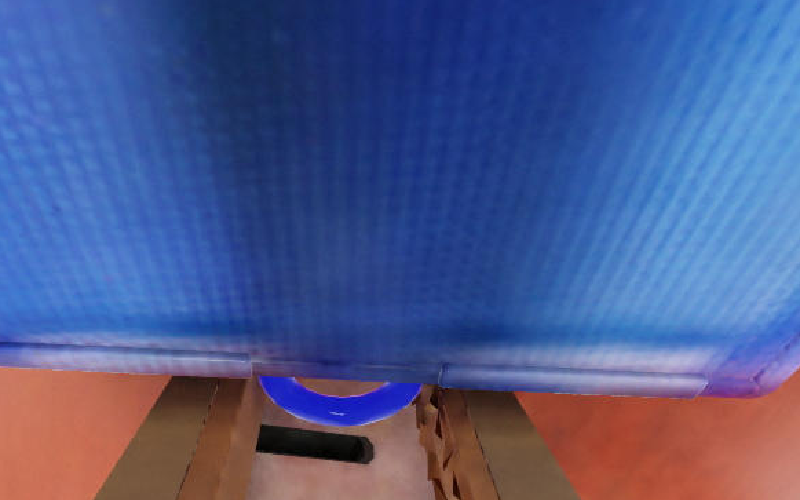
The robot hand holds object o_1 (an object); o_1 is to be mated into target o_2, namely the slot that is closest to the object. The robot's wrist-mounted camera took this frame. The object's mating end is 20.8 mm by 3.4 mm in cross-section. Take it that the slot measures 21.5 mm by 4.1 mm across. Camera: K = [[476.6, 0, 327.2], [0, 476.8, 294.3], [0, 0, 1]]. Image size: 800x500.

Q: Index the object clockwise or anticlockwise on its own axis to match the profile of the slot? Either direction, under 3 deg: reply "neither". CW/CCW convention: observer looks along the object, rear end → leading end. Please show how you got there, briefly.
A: Across its leading end, its midline runs from (299, 417) to (375, 421)
Matched to the slot, that would run from (299, 418) to (375, 420)
So it's rolled about 1° clockwise
Final answer: neither

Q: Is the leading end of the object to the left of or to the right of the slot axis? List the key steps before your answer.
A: Leading end at (337, 419), slot at (295, 442)
Gap along the axis ≈ 8.7 mm
Pushed straight in, it lands at (325, 450)
Its miss has a component of 31.1 px to the right
Scale that way ≈ 6.59 px/mm
Offset = 31.1 / 6.59 = 4.7 mm
Final answer: Right

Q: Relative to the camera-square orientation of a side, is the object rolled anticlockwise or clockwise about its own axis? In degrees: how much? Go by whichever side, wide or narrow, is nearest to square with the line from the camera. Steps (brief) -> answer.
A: Across its leading end, its midline runs from (299, 417) to (375, 421)
Square to the camera, that would run from (299, 415) to (375, 423)
So it's rolled about 3° anticlockwise
Final answer: 3 deg anticlockwise
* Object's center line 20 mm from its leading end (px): (346, 317)
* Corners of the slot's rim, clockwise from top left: (226, 421), (363, 438), (364, 462), (221, 446)
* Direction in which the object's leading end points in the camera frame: [-0.04, 0.75, 0.66]
